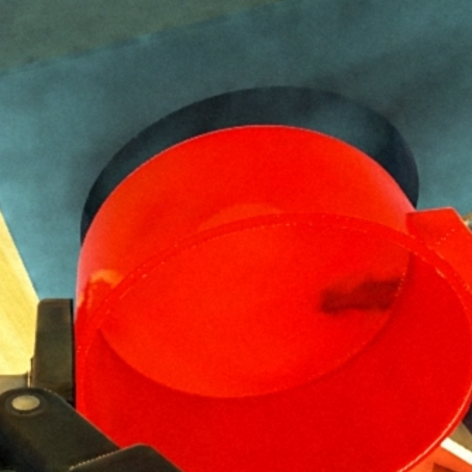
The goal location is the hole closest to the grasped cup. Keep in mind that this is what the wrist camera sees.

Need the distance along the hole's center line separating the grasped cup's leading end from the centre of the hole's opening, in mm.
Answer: 14.1
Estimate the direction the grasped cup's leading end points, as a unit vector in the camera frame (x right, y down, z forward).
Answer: [0.02, -0.59, 0.81]
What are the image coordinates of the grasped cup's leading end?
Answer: (243, 274)
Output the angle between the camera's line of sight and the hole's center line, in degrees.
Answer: 46
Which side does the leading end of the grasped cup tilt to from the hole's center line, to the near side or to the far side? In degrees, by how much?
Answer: 12 degrees to the far side
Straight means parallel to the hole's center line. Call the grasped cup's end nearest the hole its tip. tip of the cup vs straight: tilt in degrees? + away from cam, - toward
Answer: +12°
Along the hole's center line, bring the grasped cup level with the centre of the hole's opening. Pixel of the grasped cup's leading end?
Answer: (232, 227)
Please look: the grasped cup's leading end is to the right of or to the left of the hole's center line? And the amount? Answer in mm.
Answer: 3.1 mm left
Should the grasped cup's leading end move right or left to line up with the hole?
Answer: Right
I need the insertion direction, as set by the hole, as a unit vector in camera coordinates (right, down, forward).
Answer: [-0.04, -0.74, 0.67]
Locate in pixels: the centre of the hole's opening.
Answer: (246, 227)
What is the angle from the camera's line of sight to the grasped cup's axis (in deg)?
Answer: 37
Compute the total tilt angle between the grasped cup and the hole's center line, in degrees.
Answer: 12
